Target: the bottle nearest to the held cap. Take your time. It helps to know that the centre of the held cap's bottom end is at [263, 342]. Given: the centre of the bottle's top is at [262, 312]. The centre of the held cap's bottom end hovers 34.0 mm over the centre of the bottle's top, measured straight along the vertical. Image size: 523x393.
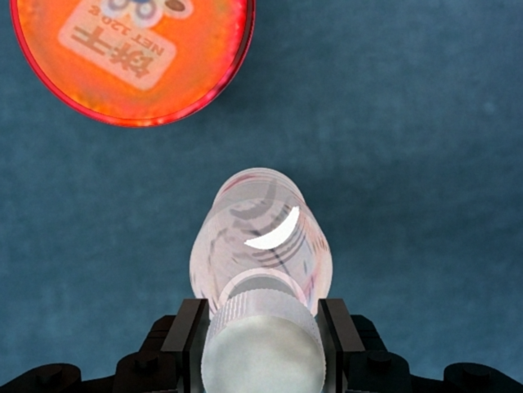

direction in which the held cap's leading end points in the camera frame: [0.00, -0.17, 0.99]
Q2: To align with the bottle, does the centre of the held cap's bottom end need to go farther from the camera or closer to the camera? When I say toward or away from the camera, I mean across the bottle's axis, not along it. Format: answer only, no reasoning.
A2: farther
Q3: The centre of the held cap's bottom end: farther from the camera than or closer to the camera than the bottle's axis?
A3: closer
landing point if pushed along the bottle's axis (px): [262, 300]
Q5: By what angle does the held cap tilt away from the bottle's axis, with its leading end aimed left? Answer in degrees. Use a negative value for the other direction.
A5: -1
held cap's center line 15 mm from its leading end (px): [263, 368]
